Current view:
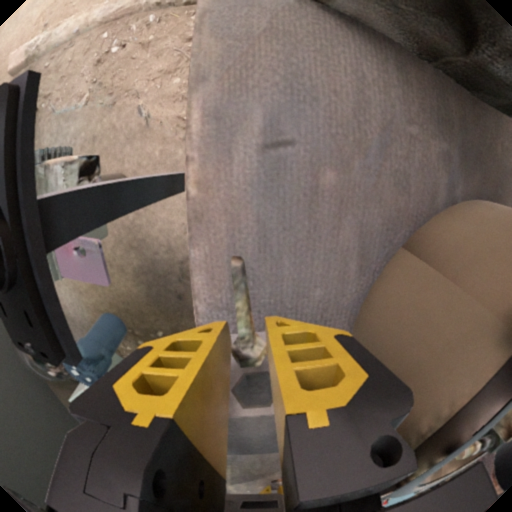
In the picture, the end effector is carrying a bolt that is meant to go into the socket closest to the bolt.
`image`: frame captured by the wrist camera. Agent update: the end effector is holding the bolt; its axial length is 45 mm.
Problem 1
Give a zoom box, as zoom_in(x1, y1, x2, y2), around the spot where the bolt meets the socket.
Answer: zoom_in(160, 250, 400, 490)
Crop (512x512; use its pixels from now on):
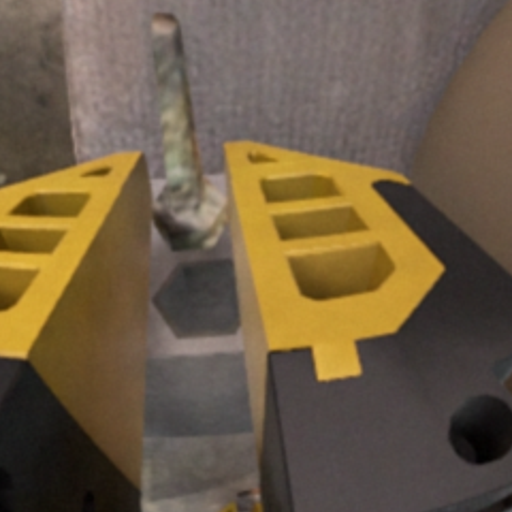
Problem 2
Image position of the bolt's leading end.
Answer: (191, 223)
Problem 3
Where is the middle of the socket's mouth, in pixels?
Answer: (204, 296)
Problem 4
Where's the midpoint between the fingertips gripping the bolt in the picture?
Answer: (189, 174)
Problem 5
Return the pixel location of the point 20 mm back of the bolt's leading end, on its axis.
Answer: (176, 152)
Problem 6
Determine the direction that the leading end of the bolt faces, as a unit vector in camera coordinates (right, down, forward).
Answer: [0.11, 0.88, 0.47]
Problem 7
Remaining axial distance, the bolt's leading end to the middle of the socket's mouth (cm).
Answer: 1.58 cm
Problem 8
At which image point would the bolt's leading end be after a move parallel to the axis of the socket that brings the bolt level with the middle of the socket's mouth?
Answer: (200, 272)
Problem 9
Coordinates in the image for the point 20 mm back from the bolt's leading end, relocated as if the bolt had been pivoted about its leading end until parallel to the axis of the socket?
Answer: (177, 143)
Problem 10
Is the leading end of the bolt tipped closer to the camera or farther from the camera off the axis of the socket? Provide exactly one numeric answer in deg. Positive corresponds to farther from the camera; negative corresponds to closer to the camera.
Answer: +6
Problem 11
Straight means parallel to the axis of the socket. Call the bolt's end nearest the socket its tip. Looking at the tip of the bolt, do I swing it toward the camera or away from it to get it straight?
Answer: Toward
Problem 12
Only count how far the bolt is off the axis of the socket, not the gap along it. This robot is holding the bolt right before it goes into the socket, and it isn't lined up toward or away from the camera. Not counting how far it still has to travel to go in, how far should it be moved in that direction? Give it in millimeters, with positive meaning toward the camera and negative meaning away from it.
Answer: +7.1 mm
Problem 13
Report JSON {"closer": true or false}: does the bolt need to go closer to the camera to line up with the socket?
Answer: {"closer": true}
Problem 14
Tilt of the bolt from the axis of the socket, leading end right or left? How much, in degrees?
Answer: 1 degree right
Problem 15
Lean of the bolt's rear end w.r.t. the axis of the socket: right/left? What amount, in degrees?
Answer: 1 degree left
